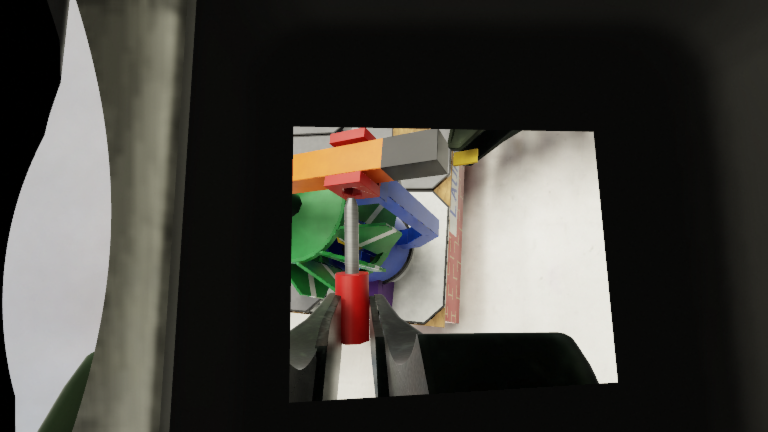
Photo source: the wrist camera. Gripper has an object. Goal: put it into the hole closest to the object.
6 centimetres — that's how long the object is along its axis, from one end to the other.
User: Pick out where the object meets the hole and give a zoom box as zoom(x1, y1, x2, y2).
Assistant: zoom(290, 170, 390, 270)
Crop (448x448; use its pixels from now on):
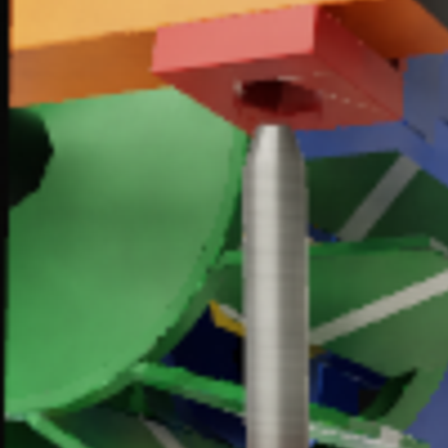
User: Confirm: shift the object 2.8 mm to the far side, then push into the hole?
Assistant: Not yet. Swing the object's tail end 7 degrees left and 15 degrees to the near side, pivoting on its leading end. Then make that move, and guide it straight in.
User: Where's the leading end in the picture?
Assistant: (274,125)
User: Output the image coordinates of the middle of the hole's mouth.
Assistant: (277,97)
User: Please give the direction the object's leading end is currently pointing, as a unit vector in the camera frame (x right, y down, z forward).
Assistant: [-0.01, -1.00, 0.03]
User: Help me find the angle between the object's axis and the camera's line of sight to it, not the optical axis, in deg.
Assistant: 86 degrees
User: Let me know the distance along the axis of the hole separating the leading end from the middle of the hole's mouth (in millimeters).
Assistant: 3.9 mm
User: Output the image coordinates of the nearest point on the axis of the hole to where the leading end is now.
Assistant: (273,134)
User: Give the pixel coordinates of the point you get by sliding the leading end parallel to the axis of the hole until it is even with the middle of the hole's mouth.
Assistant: (278,87)
